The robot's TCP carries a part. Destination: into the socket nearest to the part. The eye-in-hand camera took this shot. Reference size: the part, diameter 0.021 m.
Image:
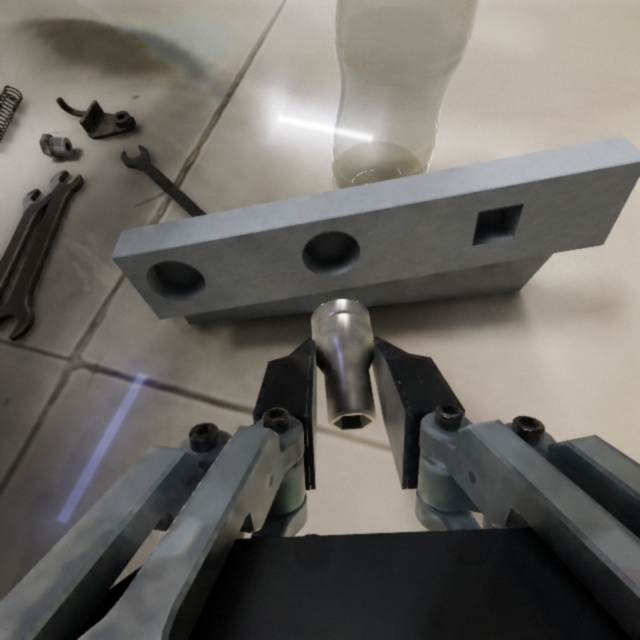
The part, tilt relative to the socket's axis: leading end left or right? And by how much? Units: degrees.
0.9 degrees right
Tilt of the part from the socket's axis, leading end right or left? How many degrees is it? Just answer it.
0.9 degrees right
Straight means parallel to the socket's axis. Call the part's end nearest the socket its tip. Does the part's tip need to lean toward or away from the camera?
It needs to lean away from the camera.
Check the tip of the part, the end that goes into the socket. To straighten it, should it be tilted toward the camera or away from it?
Away from it
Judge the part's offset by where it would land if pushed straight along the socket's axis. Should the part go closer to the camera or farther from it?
Closer
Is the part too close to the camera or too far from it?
Too far
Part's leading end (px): [339, 314]
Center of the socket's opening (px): [331, 254]
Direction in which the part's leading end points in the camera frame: [-0.06, -0.79, 0.61]
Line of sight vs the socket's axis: 41.2 degrees
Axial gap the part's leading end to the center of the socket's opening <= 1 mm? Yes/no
No
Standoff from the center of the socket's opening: 29.1 mm
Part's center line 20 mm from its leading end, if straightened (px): [345, 359]
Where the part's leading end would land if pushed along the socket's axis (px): [332, 261]
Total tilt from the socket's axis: 1.8 degrees
